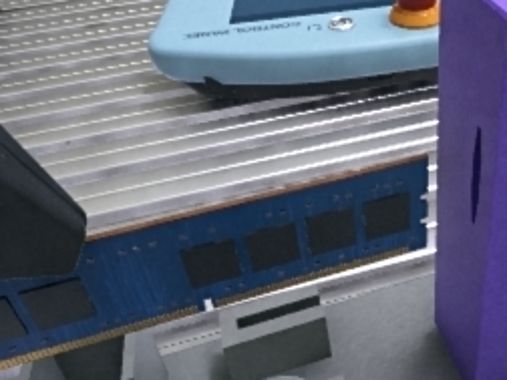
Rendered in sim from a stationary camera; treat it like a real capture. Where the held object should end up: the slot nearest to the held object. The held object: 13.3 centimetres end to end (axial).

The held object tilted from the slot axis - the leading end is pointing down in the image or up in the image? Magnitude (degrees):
0°

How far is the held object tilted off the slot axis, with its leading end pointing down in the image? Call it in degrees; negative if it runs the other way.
0
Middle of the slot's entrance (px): [475, 177]
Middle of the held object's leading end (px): [427, 203]
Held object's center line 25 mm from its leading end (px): [326, 229]
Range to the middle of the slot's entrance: 14.1 cm
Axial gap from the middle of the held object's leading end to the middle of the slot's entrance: 13 mm
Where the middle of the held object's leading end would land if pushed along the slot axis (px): [475, 189]
